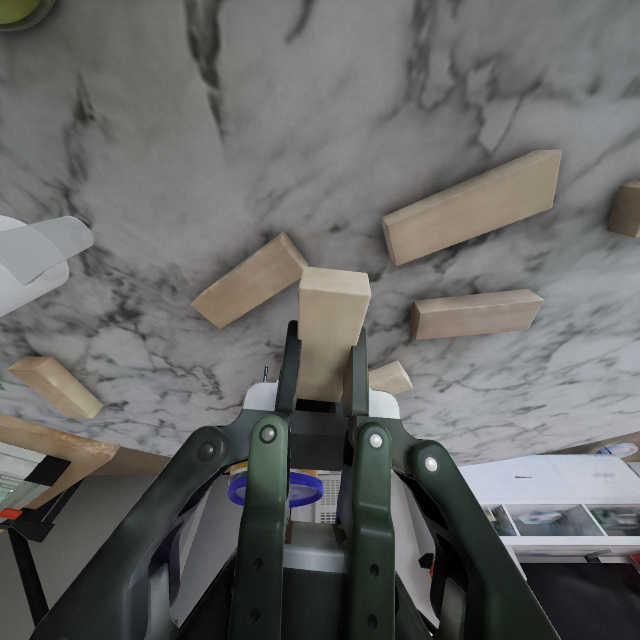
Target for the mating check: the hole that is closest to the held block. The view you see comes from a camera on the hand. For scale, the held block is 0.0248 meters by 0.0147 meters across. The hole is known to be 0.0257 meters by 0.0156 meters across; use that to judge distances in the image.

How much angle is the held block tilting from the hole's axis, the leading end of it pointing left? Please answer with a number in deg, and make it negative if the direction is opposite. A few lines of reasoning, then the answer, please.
Leading end at [318, 389]
50 mm back along its center line: [327, 329]
If it were straight, that would be at [330, 322]
The difference has a component of 1.2 px left
At about 2.25 px/mm, that's 1.2 / 2.25 = 0.5 mm
Its back end leans asin(0.5 / 50) = 1° that way, so its leading end points right
=> -1
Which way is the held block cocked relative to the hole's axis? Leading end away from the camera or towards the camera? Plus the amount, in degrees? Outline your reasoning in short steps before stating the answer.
Leading end at [318, 389]
50 mm back along its center line: [327, 329]
If it were straight, that would be at [330, 322]
The difference has a component of 6.9 px towards the camera
At about 1.38 px/mm, that's 6.9 / 1.38 = 5.0 mm
Its back end leans asin(5.0 / 50) = 6° that way, so its leading end points away from the camera
=> Away, 6°
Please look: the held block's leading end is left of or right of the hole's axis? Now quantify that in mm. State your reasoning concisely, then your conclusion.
Leading end at [318, 389], hole at [314, 399]
Gap along the axis ≈ 6.6 mm
Pushed straight in, it lands at [317, 396]
Its miss has a component of 2.9 px right
Scale that way ≈ 1.66 px/mm
Offset = 2.9 / 1.66 = 1.7 mm
=> Right, 1.7 mm
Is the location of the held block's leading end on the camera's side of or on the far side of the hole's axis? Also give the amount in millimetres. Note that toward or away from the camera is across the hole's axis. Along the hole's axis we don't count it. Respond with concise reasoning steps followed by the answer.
Leading end at [318, 389], hole at [314, 399]
Gap along the axis ≈ 6.6 mm
Pushed straight in, it lands at [317, 396]
Its miss has a component of 4.1 px away from the camera
Scale that way ≈ 1.46 px/mm
Offset = 4.1 / 1.46 = 2.8 mm
=> Far side, 2.8 mm
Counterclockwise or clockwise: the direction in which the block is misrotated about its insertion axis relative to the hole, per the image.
clockwise
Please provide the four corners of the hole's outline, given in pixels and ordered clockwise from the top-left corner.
[293, 386], [334, 390], [335, 413], [290, 410]
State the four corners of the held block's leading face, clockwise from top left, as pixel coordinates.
[299, 376], [339, 380], [339, 403], [295, 398]
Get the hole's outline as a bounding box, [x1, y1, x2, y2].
[290, 386, 335, 413]
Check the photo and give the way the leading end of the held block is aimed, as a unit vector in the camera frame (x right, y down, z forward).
[-0.08, 0.74, 0.67]
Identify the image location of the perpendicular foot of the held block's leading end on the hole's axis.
[315, 393]
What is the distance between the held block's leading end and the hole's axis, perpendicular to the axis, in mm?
3.3 mm
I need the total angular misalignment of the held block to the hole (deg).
6°
